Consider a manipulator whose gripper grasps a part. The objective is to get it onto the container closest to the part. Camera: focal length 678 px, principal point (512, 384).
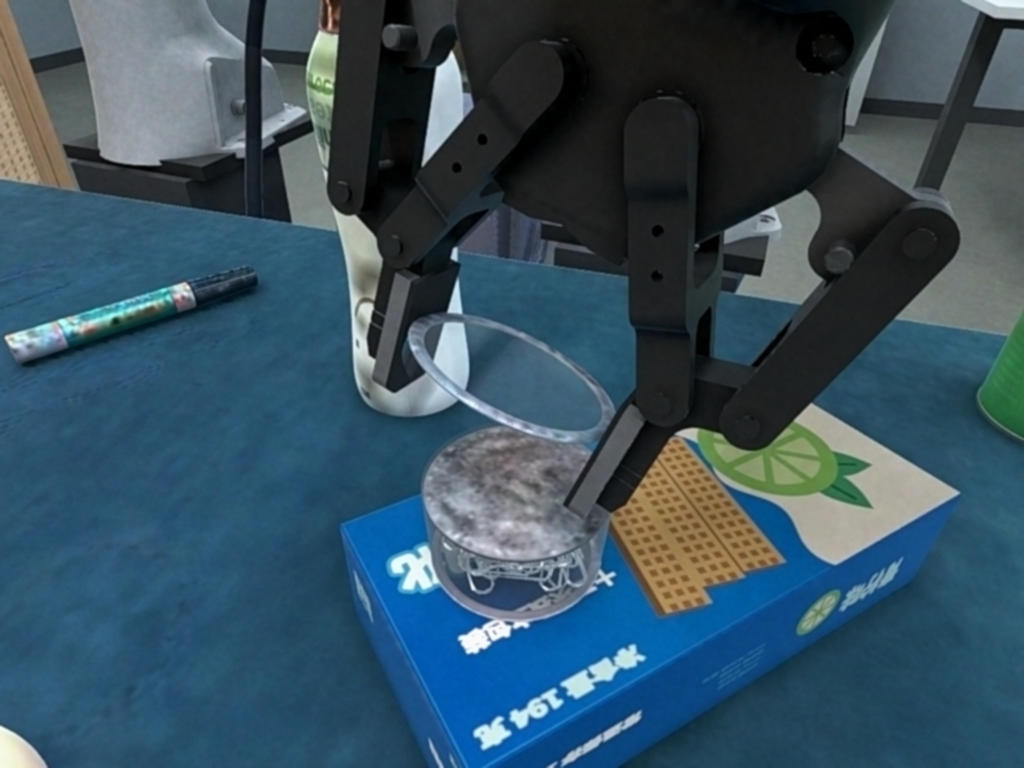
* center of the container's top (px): (518, 485)
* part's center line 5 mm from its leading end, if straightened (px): (507, 374)

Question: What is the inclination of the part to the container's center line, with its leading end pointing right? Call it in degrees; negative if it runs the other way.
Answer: -23

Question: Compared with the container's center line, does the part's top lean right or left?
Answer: right
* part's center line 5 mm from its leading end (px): (514, 373)
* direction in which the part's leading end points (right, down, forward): [-0.41, 0.82, 0.40]
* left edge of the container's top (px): (421, 482)
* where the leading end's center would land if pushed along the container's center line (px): (505, 483)

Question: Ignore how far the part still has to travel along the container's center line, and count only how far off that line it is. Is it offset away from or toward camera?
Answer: Away

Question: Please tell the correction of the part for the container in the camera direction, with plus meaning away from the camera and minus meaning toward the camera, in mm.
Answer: -0.8 mm
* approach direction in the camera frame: [-0.02, 0.81, 0.59]
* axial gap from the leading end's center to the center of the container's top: 0.0355 m
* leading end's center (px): (507, 389)

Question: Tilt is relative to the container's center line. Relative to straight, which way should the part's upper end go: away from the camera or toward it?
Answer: Its upper end should go toward the camera.
